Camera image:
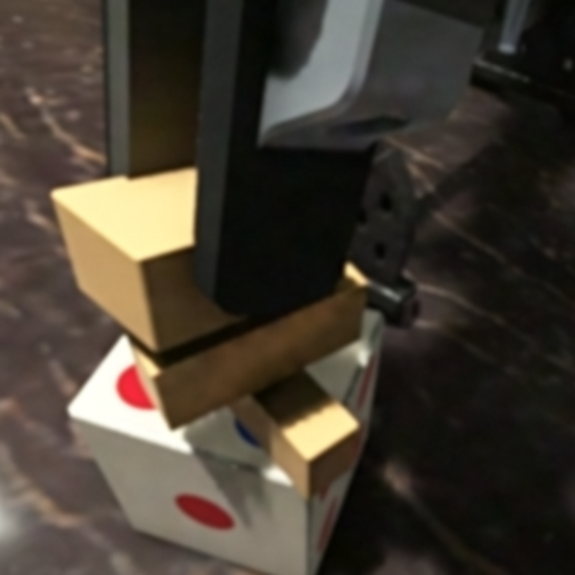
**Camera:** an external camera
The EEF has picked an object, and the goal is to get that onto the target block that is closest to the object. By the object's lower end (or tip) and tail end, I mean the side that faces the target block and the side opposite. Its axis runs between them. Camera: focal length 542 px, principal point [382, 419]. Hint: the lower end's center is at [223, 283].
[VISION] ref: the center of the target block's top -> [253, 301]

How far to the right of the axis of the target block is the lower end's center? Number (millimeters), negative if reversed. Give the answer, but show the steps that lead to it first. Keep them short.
Lower end at [223, 283], target block at [253, 301]
Gap along the axis ≈ 5.8 mm
Pushed straight on, it lands at [227, 310]
Its miss has a component of 26.8 px to the left
Scale that way ≈ 6.13 px/mm
Offset = 26.8 / 6.13 = 4.4 mm
So: -4.4
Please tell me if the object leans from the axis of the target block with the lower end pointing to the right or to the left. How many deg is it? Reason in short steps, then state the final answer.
Lower end at [223, 283]
10 mm back along its center line: [219, 224]
If it were straight, that would be at [215, 226]
The difference has a component of 4.9 px to the right
At about 7.23 px/mm, that's 4.9 / 7.23 = 0.7 mm
Its tail end leans asin(0.7 / 10) = 4° that way, so its lower end points to the left
So: 4° left
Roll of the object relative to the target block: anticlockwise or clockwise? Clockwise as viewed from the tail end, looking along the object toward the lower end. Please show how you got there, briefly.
Across its lower end, its midline runs from [109, 322] to [313, 251]
Matched to the target block, that would run from [105, 317] to [318, 255]
So it's rolled about 4° anticlockwise
So: anticlockwise
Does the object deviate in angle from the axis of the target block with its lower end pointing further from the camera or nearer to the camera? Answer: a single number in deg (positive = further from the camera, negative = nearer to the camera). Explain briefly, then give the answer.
If it were straight, the object would be seen about 51° from end-on
It's seen about 54° from end-on
Its tail end leans 54 - 51 = 3° further from the camera, so its lower end points nearer to the camera
So: -3
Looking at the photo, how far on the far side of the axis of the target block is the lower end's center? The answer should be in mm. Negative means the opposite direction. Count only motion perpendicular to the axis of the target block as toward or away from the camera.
-2.0
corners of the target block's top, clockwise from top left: [114, 324], [330, 243], [372, 281], [152, 376]
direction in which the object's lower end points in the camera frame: [-0.17, 0.65, 0.74]
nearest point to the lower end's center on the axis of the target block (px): [250, 273]
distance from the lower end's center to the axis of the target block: 4.8 mm
